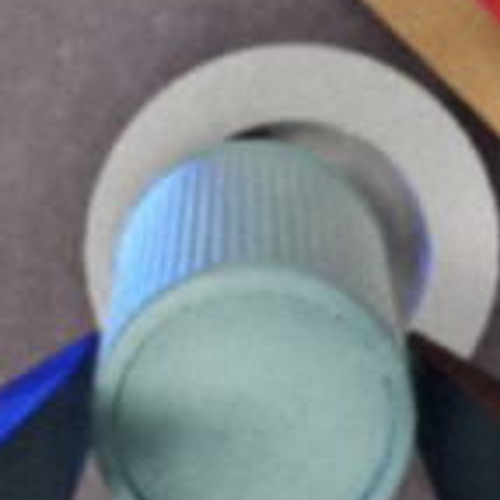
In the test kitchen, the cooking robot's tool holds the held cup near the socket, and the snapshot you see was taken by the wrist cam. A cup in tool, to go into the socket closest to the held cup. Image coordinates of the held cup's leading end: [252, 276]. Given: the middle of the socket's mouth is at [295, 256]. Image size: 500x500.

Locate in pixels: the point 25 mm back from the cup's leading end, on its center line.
[252, 297]
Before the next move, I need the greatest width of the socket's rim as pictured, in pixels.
272
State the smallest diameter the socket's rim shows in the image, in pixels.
267
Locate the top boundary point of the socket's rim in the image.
[295, 119]
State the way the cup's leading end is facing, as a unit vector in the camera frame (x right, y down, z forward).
[-0.04, -0.18, 0.98]
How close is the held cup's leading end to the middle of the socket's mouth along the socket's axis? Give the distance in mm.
Can't tell exactly when looking along the axis: probably 0 to 11 mm. A look from the side would settle it.
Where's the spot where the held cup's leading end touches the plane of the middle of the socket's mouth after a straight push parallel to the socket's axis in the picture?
[252, 273]
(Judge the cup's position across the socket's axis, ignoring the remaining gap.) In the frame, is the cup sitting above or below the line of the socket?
Below
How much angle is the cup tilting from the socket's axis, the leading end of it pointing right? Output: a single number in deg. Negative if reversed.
0
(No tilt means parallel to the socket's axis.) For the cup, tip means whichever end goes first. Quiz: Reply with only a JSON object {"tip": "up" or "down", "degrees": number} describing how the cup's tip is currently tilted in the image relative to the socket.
{"tip": "up", "degrees": 4}
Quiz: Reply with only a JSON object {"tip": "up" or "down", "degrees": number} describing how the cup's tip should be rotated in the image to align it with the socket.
{"tip": "down", "degrees": 4}
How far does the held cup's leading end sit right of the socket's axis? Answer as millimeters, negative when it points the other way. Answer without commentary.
-13.8
